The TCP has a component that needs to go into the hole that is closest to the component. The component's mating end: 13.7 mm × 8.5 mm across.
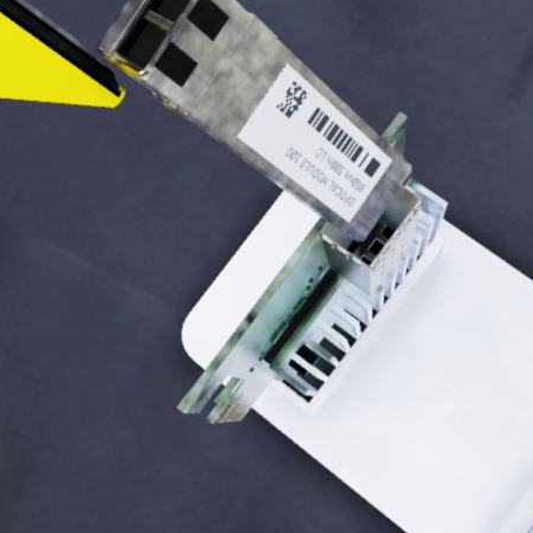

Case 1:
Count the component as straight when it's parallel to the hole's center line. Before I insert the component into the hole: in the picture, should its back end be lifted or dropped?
Dropped
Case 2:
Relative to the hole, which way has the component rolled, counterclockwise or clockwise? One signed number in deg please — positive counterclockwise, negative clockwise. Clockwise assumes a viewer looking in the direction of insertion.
0.8
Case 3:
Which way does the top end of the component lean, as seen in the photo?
Left
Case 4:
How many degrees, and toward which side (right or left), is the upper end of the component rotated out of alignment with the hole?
23.3° to the left
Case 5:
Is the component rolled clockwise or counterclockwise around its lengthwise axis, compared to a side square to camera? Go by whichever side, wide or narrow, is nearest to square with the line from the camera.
counterclockwise
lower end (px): (367, 194)
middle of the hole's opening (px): (370, 215)
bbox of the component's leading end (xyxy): [321, 145, 415, 245]
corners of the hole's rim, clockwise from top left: (370, 165), (420, 198), (369, 266), (320, 232)
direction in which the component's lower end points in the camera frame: [0.59, 0.36, 0.72]
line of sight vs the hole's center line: 9.7 deg
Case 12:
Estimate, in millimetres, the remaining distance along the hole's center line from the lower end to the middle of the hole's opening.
Unclear from nearly end-on: roughly 5 to 24 mm. A side view would settle it.
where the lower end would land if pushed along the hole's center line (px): (368, 215)
